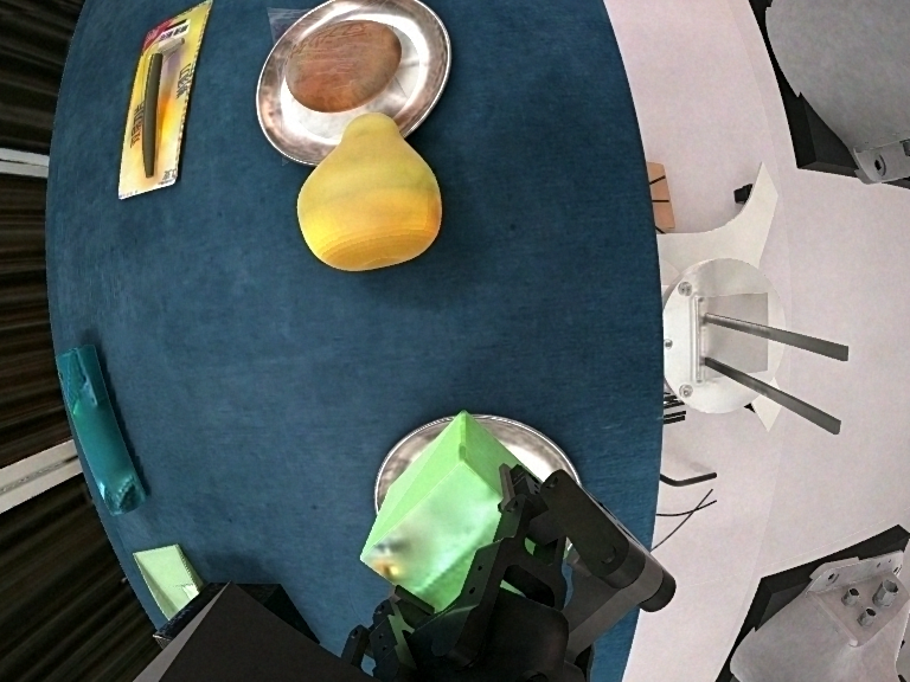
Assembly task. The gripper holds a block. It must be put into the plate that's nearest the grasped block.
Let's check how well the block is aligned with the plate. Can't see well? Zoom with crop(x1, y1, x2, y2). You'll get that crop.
crop(190, 180, 660, 650)
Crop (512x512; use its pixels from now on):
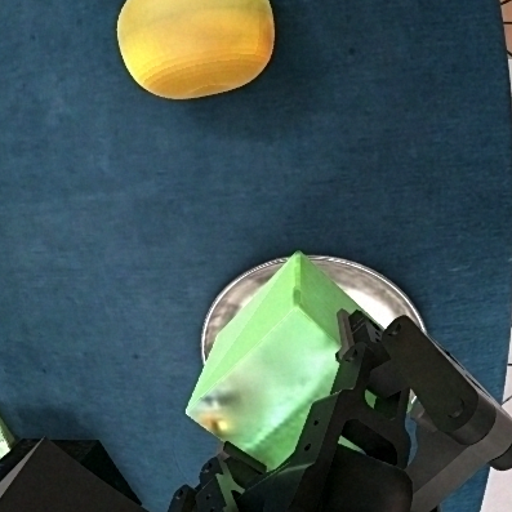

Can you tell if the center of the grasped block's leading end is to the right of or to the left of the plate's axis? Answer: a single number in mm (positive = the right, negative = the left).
-9.2

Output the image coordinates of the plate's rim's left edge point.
[204, 339]

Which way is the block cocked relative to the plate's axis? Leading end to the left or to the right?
left

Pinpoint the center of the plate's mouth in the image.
[312, 364]

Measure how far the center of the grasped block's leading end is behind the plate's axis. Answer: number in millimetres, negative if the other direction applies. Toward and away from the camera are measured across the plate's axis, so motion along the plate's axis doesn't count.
-28.5

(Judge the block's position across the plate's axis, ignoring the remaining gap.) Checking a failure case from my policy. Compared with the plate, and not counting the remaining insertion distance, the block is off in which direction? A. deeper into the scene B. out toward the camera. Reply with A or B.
B

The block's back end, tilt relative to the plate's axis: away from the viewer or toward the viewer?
toward

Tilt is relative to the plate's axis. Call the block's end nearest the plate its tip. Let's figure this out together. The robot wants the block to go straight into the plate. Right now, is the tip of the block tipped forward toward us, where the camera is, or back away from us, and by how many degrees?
Back away from us, 2 degrees.

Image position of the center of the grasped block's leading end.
[302, 334]

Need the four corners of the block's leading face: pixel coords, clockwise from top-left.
[212, 330], [299, 249], [391, 333], [305, 404]

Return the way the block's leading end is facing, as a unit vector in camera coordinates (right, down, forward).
[0.01, -0.15, 0.99]

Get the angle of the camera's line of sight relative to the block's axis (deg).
29

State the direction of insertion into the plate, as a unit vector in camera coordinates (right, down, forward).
[0.15, -0.15, 0.98]

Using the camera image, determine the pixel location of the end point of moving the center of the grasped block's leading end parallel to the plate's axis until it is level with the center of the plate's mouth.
[305, 320]

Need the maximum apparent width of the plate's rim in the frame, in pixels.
221

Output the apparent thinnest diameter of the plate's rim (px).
182
